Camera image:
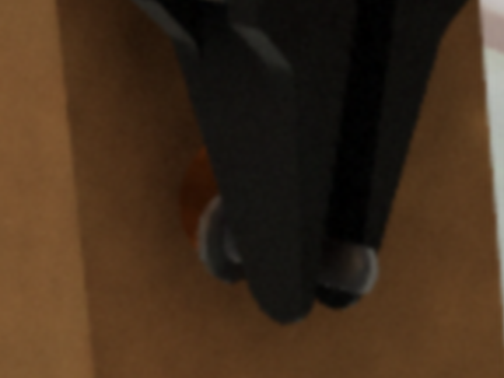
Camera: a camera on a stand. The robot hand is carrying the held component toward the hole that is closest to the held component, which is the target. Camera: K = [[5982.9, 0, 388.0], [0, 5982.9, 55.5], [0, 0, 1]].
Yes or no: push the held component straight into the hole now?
No. Shift the held component 3 mm up in the image and 4 mm away from the camera. Then push it straight in.
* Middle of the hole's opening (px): x=220, y=197
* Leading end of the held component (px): x=219, y=232
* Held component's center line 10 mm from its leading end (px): x=287, y=251
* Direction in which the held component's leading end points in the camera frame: [-0.70, -0.17, 0.69]
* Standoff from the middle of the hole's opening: 5 mm
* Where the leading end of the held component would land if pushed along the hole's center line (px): x=184, y=222
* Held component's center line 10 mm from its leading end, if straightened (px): x=287, y=251
